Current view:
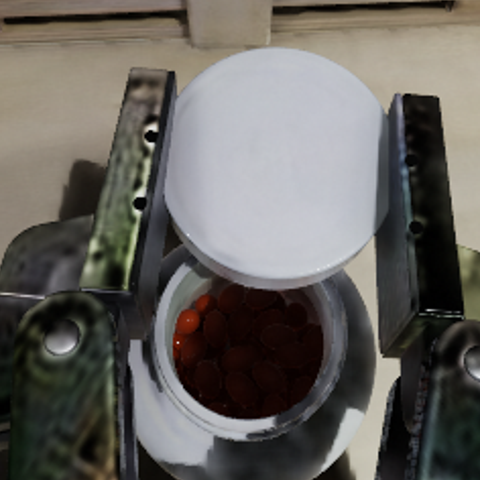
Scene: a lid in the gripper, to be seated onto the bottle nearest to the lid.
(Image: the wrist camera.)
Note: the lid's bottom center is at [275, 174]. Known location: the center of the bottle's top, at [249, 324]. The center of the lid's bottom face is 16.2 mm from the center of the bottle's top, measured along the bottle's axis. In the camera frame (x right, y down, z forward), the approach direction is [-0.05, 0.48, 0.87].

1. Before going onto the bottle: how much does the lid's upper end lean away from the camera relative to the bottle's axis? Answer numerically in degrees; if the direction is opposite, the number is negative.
-6
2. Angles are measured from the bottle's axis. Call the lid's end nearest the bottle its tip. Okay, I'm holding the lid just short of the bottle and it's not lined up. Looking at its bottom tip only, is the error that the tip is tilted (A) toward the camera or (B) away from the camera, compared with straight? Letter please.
B
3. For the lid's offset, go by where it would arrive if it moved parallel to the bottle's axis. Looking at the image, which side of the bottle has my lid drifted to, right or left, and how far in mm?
Right, 1.7 mm
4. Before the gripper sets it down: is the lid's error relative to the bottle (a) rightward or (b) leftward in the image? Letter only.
a
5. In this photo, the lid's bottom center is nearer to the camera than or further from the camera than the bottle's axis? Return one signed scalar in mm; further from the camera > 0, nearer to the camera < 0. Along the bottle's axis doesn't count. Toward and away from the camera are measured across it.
23.0
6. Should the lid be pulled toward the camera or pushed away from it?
pulled
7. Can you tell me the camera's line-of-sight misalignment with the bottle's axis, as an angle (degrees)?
11
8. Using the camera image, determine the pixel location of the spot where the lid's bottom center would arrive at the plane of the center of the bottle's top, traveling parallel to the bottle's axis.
[271, 206]
